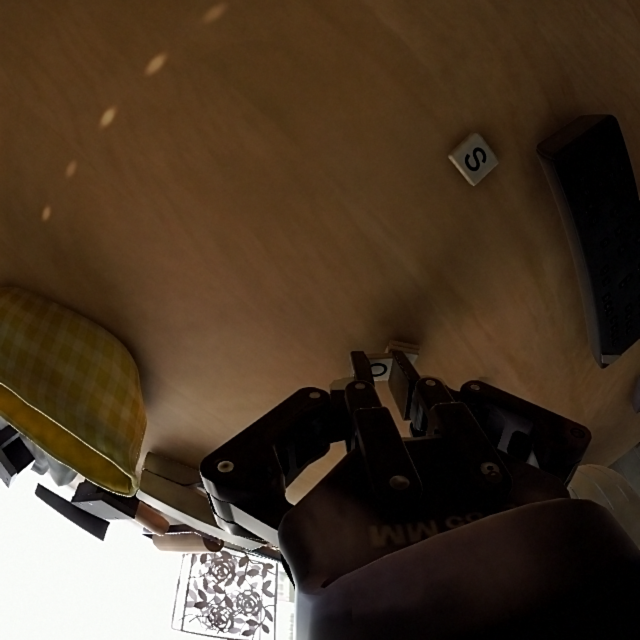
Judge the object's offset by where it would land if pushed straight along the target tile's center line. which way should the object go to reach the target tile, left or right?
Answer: right

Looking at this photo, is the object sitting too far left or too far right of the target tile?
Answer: It's sitting too far left.

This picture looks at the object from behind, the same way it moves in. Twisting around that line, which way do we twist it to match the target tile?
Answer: Clockwise.

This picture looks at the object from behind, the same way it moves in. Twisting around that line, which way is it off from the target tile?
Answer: Counterclockwise.

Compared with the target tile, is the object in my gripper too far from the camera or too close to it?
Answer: It's too close to the camera.

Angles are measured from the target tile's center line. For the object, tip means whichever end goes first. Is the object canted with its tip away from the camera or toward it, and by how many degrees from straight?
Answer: Tip toward the camera, 5°

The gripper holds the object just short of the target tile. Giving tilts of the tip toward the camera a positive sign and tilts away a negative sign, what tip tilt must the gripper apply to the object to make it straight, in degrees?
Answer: -5°

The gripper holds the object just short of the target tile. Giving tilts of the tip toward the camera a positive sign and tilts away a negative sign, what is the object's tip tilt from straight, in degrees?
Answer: +5°
